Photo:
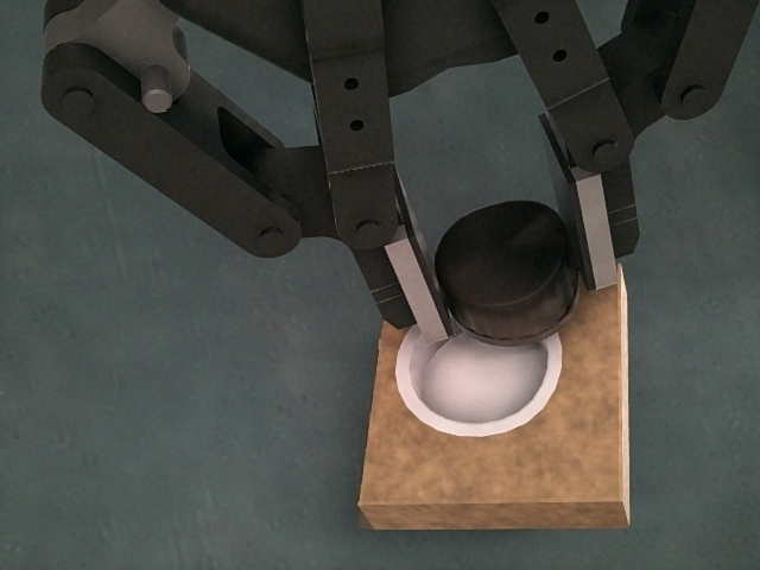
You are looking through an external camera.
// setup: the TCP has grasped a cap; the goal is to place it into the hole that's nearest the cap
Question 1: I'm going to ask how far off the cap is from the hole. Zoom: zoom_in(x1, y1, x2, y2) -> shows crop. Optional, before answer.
zoom_in(320, 90, 660, 430)
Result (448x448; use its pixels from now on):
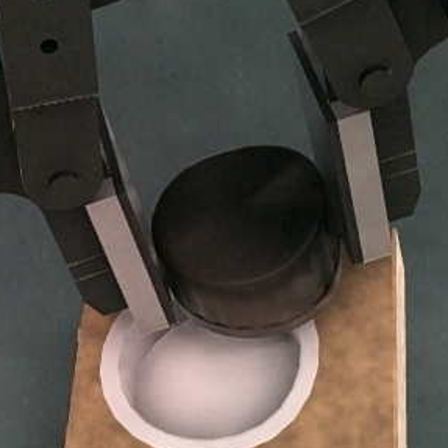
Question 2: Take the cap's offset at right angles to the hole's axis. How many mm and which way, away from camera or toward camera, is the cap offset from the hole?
11.5 mm away from the camera.
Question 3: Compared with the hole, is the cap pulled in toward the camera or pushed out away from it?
Pushed out
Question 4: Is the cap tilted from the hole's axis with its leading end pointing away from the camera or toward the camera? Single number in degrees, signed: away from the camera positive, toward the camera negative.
1
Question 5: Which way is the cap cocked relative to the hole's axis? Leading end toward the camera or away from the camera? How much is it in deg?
Away, 1°
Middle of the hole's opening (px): [210, 356]
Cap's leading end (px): [257, 264]
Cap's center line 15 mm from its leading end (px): [240, 215]
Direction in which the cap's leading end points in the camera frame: [0.27, 0.55, 0.79]
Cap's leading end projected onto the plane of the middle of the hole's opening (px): [262, 280]
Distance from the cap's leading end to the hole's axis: 17.5 mm
